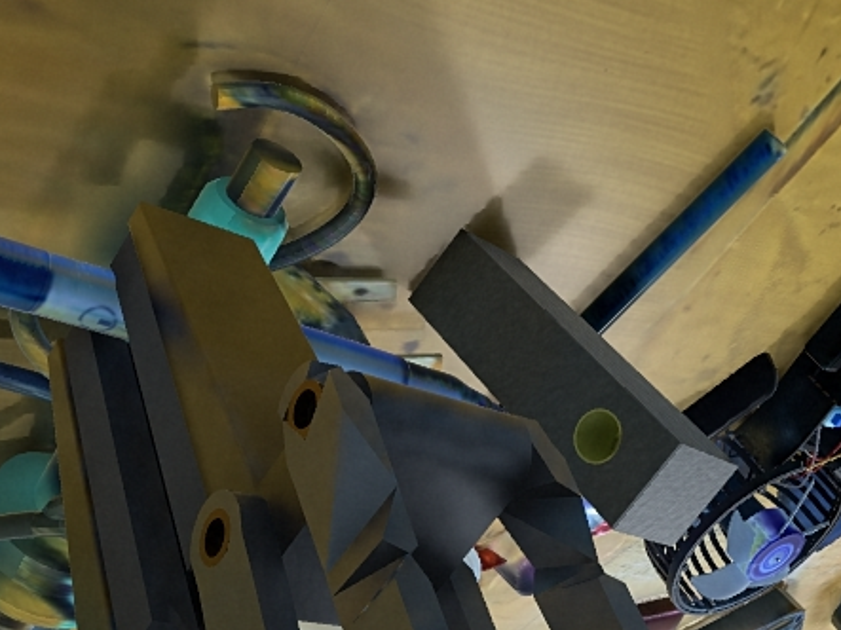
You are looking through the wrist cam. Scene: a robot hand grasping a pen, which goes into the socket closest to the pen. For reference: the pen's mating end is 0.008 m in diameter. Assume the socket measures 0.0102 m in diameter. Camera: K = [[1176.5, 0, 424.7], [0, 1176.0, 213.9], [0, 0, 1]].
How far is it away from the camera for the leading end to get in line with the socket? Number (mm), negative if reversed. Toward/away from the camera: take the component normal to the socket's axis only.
-8.3

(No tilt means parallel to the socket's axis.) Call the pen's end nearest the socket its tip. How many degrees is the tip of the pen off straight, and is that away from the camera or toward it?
11°, toward the camera
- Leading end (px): (506, 415)
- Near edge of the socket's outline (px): (617, 443)
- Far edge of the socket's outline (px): (577, 428)
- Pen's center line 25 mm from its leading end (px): (406, 386)
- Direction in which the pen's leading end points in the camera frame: [0.77, 0.31, 0.56]
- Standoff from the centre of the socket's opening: 19.6 mm
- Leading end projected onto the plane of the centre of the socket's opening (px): (561, 434)
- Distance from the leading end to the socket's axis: 8.6 mm
